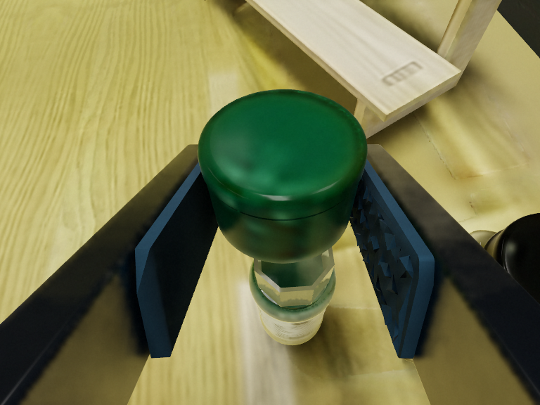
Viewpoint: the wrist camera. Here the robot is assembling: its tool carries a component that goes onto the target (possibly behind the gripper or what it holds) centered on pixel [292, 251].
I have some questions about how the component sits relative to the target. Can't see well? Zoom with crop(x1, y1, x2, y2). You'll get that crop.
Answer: crop(140, 80, 380, 320)
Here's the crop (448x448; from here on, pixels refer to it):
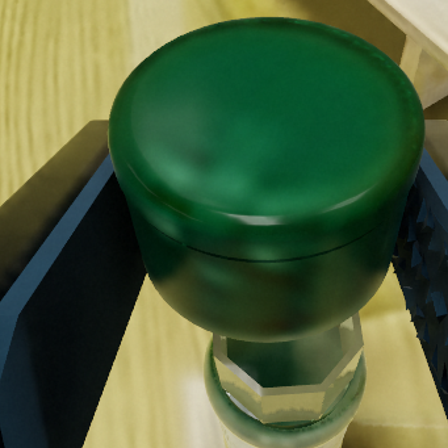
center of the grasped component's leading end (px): (266, 232)
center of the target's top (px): (284, 320)
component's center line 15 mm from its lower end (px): (265, 155)
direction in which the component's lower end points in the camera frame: [0.04, 0.61, 0.79]
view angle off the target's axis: 22°
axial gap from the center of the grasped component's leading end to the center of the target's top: 33.1 mm
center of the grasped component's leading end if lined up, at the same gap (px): (288, 230)
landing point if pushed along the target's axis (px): (268, 321)
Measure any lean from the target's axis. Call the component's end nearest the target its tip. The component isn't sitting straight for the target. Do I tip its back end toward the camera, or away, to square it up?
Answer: Toward
